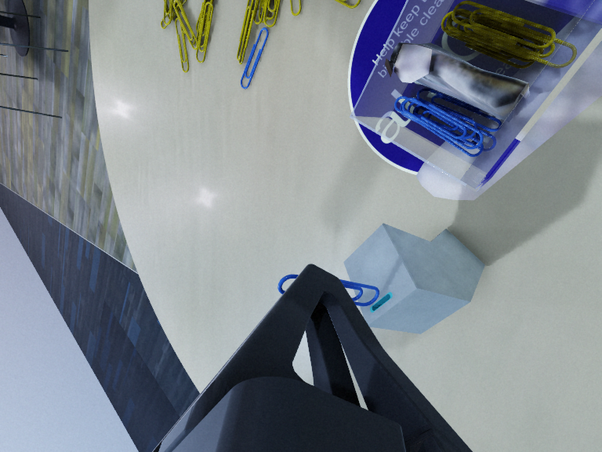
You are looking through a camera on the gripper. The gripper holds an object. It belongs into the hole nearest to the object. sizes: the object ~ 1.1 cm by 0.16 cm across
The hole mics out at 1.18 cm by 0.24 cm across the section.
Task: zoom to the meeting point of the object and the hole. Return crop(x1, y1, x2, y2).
crop(320, 250, 420, 350)
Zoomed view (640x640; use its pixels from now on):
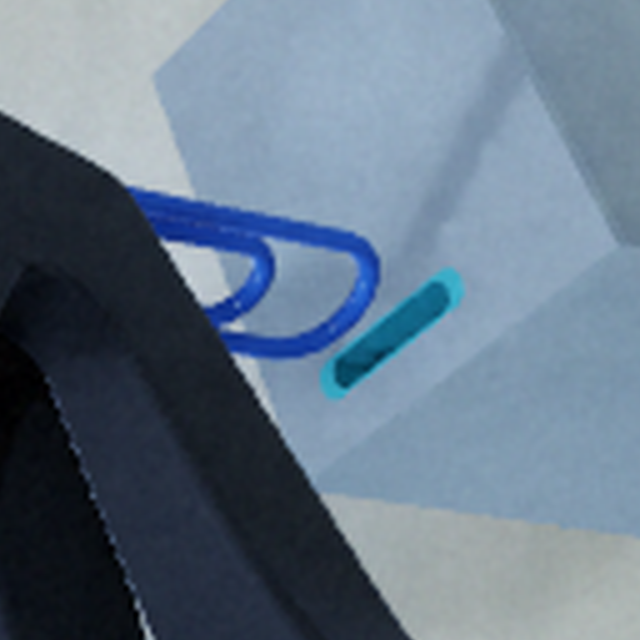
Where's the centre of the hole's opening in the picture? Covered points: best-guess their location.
[389, 335]
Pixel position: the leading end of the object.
[365, 304]
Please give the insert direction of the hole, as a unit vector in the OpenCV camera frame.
[0.82, 0.26, 0.51]
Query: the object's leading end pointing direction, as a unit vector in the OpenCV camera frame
[0.82, 0.24, 0.52]
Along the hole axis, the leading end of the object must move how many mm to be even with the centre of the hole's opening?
2 mm
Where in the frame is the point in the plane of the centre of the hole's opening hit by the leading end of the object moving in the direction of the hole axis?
[385, 309]
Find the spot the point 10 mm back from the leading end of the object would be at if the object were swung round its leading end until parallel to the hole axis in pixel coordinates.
[261, 282]
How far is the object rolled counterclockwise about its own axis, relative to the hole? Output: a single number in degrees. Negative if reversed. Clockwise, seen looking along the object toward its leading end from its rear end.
17
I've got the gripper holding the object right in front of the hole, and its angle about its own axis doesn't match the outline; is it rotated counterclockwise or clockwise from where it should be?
It's rotated 17° counterclockwise from where it should be.
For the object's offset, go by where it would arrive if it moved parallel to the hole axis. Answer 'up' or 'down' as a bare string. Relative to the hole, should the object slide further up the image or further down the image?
down
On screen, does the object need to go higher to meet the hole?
No
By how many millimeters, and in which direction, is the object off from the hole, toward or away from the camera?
1 mm away from the camera
